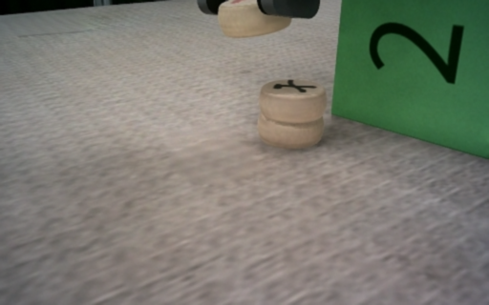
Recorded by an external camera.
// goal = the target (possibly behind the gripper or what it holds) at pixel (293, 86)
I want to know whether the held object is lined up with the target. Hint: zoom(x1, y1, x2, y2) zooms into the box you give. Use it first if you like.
zoom(140, 0, 370, 230)
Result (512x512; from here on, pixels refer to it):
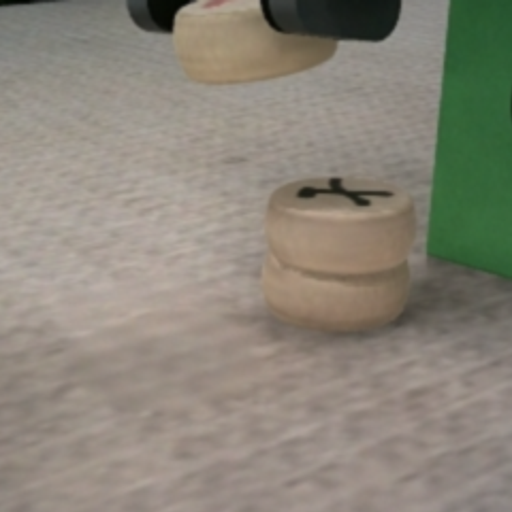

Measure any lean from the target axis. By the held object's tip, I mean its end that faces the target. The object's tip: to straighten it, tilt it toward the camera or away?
Toward, by 2°.

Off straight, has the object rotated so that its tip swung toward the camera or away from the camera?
Away from the camera

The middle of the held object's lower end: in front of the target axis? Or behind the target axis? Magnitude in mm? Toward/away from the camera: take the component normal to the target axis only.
In front, 3 mm

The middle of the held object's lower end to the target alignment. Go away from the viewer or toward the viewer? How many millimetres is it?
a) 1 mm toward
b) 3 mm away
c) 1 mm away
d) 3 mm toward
b

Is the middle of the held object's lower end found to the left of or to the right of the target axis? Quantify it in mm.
Left, 13 mm

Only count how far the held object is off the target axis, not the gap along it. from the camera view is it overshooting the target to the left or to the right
to the left

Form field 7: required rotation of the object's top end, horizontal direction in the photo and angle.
Right, 9°

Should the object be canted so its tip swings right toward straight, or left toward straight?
Left

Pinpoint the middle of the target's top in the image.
[341, 193]

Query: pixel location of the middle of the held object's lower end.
[261, 65]

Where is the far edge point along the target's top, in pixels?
[339, 174]

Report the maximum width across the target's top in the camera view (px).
146 px

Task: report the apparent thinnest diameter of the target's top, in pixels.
40 px

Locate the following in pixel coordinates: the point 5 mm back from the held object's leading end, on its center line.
[256, 32]

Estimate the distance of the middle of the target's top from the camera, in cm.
17.4 cm

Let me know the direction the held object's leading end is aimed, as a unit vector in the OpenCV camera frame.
[0.16, 0.89, 0.43]

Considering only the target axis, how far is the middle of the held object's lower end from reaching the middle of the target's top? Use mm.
21 mm

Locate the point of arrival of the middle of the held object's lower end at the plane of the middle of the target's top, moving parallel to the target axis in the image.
[261, 197]
